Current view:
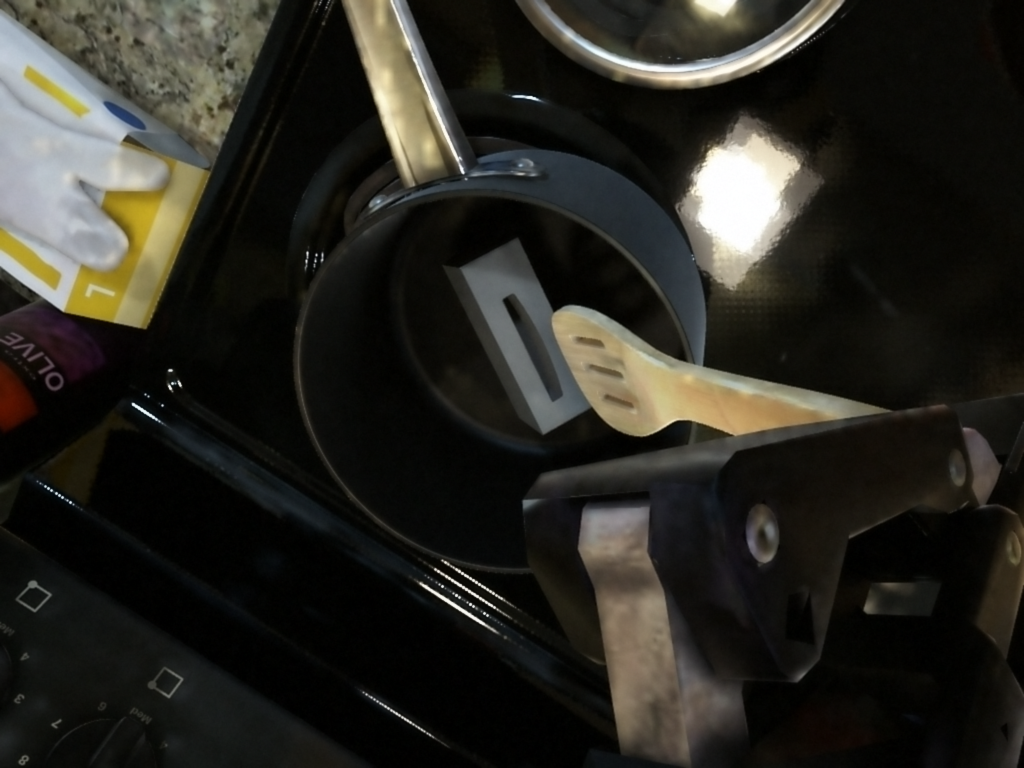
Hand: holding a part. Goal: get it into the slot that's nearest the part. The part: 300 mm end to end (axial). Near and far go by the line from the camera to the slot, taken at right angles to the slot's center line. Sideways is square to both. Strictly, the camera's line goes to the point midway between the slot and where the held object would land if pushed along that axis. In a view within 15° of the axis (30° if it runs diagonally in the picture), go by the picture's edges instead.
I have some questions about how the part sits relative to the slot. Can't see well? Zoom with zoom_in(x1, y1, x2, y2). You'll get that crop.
zoom_in(450, 210, 790, 550)
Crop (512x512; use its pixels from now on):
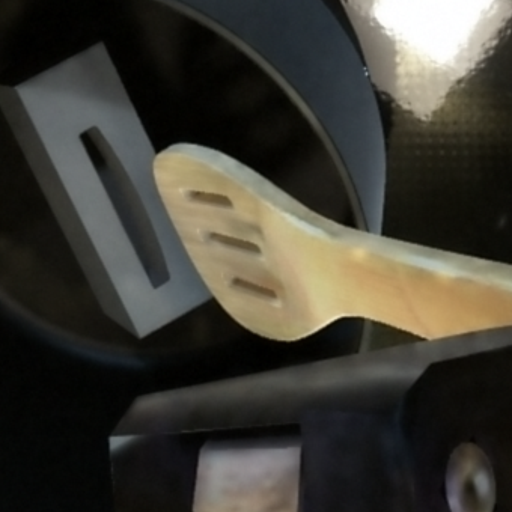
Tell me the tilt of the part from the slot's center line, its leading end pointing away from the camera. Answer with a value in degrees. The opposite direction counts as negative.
1
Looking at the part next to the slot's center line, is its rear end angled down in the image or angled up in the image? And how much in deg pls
1° up
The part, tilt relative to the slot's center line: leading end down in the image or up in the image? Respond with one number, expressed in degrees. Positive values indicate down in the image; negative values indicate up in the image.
1
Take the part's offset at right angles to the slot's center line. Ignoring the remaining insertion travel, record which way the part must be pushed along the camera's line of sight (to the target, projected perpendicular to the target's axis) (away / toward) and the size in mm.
Toward, 14.5 mm
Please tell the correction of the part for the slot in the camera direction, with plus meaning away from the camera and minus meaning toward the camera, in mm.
-14.5 mm
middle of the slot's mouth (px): [128, 206]
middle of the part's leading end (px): [182, 224]
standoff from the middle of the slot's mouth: 10.4 mm
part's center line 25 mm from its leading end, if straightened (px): [210, 235]
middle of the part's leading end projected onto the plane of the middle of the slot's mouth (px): [171, 219]
